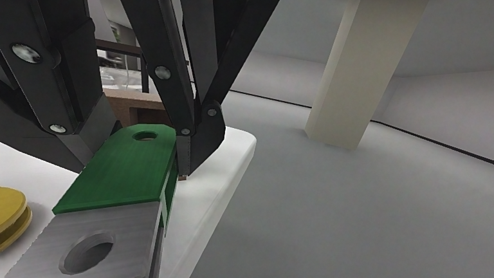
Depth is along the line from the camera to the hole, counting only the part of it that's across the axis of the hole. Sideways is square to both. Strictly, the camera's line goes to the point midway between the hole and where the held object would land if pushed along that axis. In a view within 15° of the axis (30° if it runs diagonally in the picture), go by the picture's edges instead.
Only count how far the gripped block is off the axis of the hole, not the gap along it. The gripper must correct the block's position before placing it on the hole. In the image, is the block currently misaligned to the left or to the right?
To the right
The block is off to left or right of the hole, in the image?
Right
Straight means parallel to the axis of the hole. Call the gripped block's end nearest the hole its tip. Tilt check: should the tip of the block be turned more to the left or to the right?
left
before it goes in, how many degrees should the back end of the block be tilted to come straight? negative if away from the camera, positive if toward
+6°
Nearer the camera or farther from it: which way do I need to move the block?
Nearer the camera.
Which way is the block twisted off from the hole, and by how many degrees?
Counterclockwise, 4°
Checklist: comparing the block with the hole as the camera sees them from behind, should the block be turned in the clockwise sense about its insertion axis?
Yes
